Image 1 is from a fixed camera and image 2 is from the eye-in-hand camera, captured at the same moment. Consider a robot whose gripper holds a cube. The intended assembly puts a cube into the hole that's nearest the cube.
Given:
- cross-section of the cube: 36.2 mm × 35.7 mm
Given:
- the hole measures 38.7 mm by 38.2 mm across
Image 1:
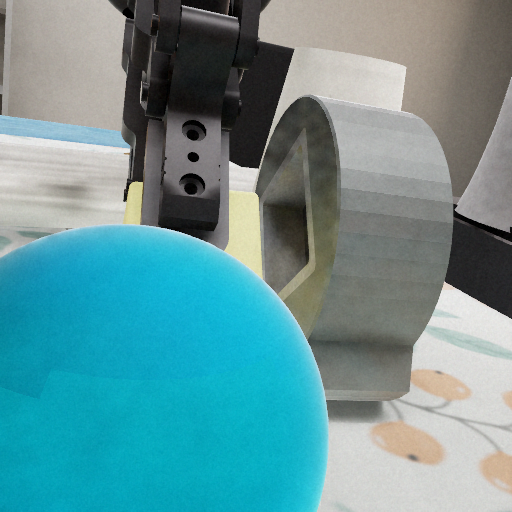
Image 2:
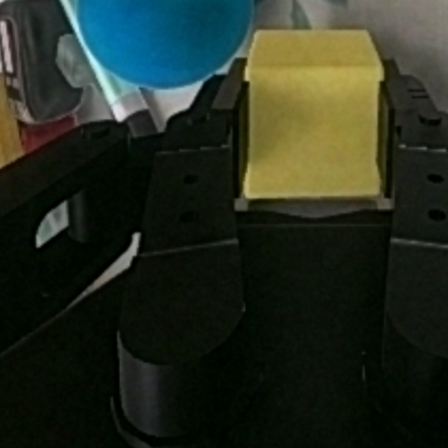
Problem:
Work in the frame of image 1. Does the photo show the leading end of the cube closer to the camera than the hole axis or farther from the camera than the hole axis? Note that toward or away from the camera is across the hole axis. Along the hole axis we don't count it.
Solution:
Closer

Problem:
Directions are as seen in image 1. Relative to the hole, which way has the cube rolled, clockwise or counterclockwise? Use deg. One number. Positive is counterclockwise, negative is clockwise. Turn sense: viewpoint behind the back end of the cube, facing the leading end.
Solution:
2

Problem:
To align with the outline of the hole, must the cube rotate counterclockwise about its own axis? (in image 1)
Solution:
No
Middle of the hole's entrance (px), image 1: [282, 228]
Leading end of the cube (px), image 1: [244, 274]
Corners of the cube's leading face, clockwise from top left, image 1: [259, 191], [265, 311], [230, 351], [227, 247]
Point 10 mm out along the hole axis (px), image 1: [252, 225]
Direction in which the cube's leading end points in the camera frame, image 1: [0.96, 0.09, 0.28]
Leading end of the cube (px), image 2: [311, 163]
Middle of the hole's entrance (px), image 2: [311, 242]
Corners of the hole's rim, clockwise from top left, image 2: [249, 199], [376, 199], [393, 298], [226, 300]
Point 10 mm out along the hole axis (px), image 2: [312, 208]
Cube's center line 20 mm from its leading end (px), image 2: [312, 99]
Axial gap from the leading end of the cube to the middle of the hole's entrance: 13 mm
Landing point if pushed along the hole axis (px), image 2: [310, 203]
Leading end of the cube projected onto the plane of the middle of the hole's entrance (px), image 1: [286, 278]

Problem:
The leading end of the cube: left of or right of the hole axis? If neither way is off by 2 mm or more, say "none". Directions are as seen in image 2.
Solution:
none

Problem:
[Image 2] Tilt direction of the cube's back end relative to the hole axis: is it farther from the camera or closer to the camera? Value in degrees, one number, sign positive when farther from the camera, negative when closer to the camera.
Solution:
0
